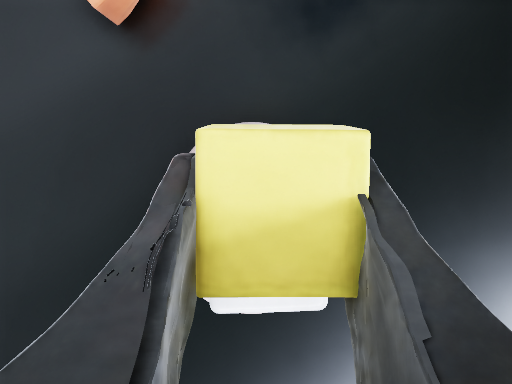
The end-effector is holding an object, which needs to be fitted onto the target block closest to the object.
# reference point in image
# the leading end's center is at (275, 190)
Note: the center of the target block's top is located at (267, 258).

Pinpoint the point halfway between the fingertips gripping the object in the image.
(278, 183)
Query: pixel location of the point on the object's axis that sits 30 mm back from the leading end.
(280, 213)
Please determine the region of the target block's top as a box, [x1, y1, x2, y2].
[204, 199, 327, 316]
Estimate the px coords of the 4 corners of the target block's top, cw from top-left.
(204, 204), (324, 199), (327, 310), (211, 316)
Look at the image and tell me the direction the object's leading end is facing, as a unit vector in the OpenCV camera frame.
[0.00, -0.16, 0.99]
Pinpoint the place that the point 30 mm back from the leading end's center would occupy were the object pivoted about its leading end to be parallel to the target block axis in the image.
(282, 209)
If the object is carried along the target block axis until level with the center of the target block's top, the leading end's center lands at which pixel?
(275, 189)
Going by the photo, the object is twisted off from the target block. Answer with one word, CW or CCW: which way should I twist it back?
CCW
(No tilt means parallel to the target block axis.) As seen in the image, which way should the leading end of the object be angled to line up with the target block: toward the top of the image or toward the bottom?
bottom
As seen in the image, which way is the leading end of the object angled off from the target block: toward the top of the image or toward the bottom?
top
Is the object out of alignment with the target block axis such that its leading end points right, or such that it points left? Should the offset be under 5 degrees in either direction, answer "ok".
ok
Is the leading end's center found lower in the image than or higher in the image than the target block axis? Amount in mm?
higher, 19 mm
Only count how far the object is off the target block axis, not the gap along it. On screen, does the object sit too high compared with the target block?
Yes
